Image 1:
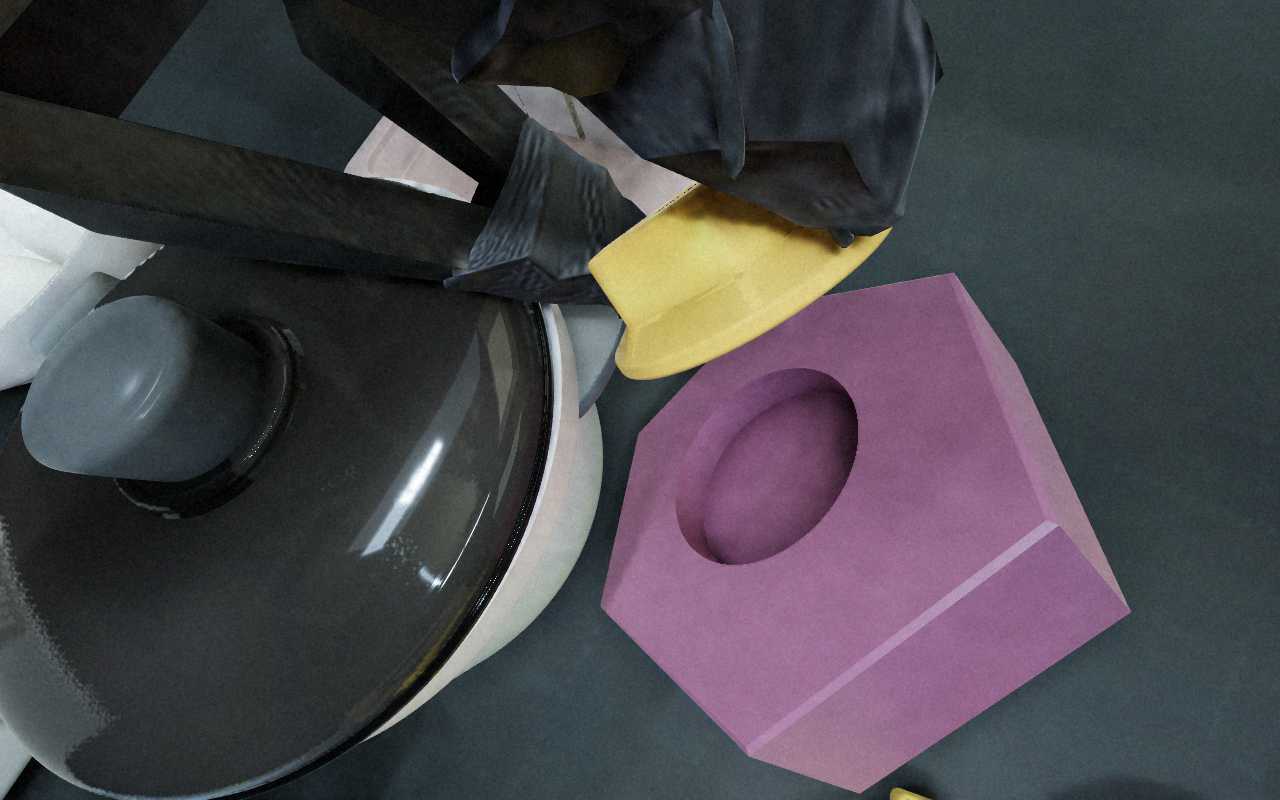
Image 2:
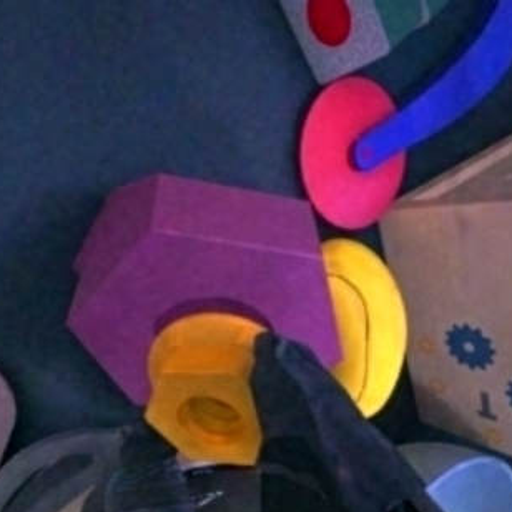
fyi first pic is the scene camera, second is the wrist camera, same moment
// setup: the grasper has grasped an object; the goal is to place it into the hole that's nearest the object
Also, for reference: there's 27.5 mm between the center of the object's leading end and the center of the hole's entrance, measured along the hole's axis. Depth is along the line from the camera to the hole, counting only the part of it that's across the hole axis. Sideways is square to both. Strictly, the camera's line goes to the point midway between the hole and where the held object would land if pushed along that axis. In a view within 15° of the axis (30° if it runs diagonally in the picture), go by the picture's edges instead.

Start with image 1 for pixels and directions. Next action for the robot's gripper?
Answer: Tilt the object's rear end 15 deg toward the bottom of the picture and 10 deg toward the viewer, pivoting on its leading end. Move the object 16 mm toward the bottom of the picture and 11 mm away from the viewer. Then guide it straight in.
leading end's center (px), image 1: (744, 291)
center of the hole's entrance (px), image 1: (753, 458)
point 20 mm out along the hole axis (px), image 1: (670, 393)
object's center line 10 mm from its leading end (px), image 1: (699, 215)
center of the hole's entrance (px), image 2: (212, 344)
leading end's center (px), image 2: (226, 379)
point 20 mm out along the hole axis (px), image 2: (211, 401)
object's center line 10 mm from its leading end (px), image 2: (213, 411)
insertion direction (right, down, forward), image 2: [-0.02, -0.76, 0.65]
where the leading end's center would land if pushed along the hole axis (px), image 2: (224, 293)
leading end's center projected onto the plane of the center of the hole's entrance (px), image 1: (866, 413)

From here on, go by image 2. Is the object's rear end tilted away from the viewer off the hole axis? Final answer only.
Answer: no

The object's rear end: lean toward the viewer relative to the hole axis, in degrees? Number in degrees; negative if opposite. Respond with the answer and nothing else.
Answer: 10

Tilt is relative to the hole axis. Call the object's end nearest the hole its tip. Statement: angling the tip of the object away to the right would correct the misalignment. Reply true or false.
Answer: false

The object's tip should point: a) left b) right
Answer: a
